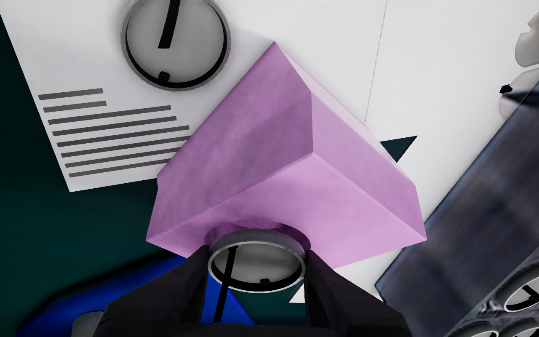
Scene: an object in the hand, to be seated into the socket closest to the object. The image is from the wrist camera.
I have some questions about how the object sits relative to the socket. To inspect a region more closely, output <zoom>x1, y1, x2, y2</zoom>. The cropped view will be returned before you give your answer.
<zoom>170, 137, 370, 337</zoom>
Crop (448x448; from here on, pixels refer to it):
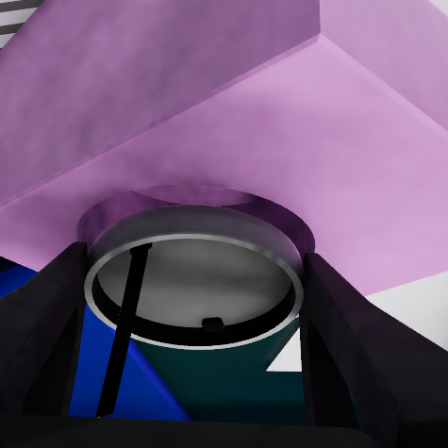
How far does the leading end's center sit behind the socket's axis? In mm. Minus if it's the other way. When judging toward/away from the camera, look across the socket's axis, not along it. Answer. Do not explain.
0
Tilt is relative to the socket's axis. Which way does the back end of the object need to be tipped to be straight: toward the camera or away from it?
The back end needs to be tipped away from the camera.
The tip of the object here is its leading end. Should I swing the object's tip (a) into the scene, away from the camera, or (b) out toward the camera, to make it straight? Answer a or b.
b
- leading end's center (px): [195, 260]
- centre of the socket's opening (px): [195, 245]
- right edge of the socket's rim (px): [314, 252]
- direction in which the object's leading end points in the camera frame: [0.02, -0.71, 0.70]
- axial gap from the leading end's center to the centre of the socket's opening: 4 mm
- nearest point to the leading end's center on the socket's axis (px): [194, 260]
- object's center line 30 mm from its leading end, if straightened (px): [186, 397]
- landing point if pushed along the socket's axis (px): [196, 245]
